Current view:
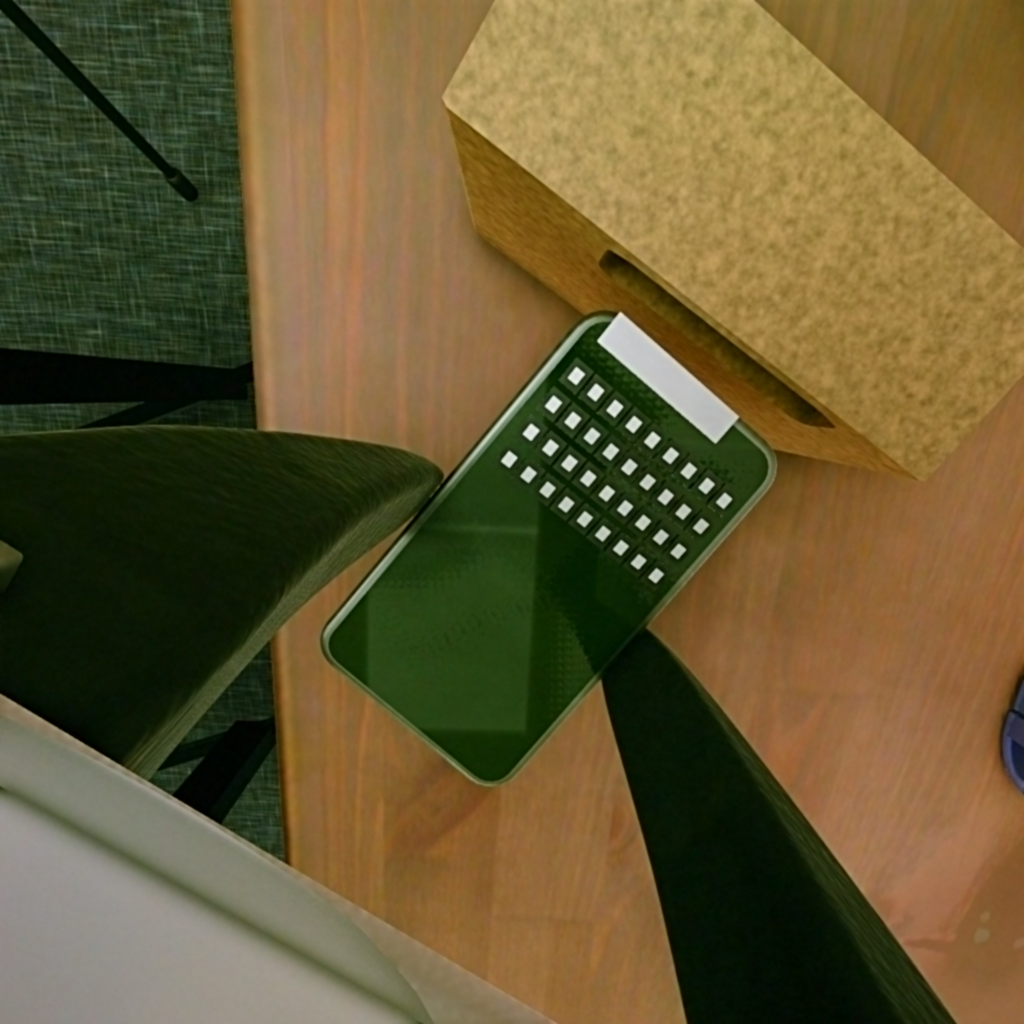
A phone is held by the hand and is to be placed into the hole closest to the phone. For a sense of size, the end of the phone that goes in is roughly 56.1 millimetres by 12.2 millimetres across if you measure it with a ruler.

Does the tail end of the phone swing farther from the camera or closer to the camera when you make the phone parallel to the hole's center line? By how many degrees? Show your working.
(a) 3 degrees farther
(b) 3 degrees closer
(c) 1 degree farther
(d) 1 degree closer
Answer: If it were straight, the phone would be seen about 78° from end-on
It's seen about 75° from end-on
Its tail end leans 78 - 75 = 3° closer to the camera, so its leading end points farther from the camera
Final answer: a
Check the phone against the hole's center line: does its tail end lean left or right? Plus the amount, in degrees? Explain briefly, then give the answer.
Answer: Leading end at (691, 379)
50 mm back along its center line: (547, 554)
If it were straight, that would be at (555, 558)
The difference has a component of 9.0 px left
At about 4.27 px/mm, that's 9.0 / 4.27 = 2.1 mm
Its tail end leans asin(2.1 / 50) = 2° that way, so its leading end points right
Final answer: 2 degrees left
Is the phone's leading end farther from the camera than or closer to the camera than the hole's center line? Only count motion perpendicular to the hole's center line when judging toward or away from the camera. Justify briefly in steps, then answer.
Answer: Leading end at (691, 379), hole at (715, 345)
Gap along the axis ≈ 7.0 mm
Pushed straight in, it lands at (712, 351)
Its miss has a component of 6.7 px farther from the camera
Scale that way ≈ 1.5 px/mm
Offset = 6.7 / 1.5 = 4.5 mm
Final answer: Farther
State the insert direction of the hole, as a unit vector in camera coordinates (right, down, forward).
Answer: [0.57, -0.80, -0.20]
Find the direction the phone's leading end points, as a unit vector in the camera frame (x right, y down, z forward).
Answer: [0.61, -0.78, -0.16]
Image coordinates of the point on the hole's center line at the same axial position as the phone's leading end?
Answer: (693, 374)
